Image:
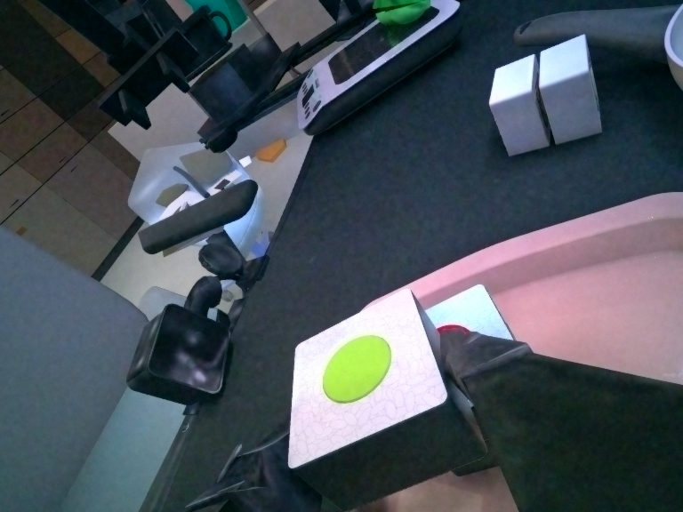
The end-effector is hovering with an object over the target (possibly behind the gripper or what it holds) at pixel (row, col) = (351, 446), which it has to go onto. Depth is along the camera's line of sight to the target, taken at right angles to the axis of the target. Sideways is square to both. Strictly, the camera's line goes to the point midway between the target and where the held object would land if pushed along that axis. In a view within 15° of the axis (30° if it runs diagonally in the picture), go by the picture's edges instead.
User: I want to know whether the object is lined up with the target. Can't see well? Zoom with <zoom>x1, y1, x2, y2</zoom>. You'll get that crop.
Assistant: <zoom>210, 102, 620, 512</zoom>
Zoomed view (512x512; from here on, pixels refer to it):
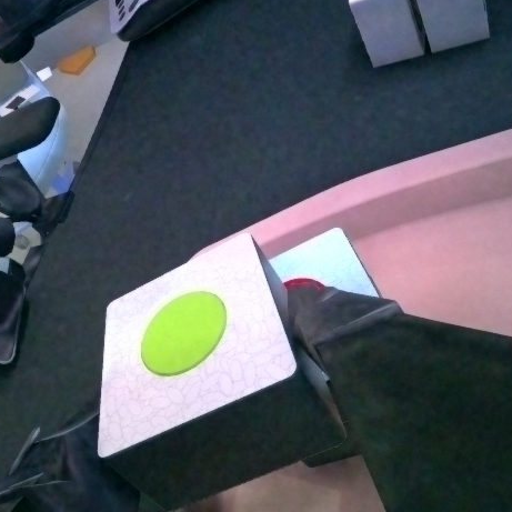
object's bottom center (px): x=234, y=391
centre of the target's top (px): x=295, y=311
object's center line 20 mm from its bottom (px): x=185, y=334
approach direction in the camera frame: [0.54, 0.63, 0.56]
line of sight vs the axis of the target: 36.3°
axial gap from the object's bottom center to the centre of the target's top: 9 mm
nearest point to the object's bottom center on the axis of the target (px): x=279, y=291
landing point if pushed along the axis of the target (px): x=254, y=408
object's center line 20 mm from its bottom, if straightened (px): x=184, y=348
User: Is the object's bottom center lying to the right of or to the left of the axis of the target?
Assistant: left
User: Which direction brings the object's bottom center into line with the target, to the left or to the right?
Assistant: right
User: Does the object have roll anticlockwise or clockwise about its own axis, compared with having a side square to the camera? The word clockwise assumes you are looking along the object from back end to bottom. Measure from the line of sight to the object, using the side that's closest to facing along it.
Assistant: clockwise
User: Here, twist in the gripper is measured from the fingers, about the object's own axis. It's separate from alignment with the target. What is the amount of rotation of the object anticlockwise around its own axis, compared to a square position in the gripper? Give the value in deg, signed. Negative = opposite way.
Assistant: 0.6
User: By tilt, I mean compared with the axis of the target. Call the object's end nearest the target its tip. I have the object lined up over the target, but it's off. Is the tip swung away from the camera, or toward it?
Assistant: Toward the camera.
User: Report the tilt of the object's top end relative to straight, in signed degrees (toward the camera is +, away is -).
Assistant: -7.0°
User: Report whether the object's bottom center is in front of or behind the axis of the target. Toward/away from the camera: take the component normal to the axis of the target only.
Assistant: in front
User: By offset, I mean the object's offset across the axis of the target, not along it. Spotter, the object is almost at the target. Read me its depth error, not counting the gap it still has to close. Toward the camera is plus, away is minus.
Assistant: +10 mm
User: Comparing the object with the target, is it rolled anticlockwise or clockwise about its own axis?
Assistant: anticlockwise
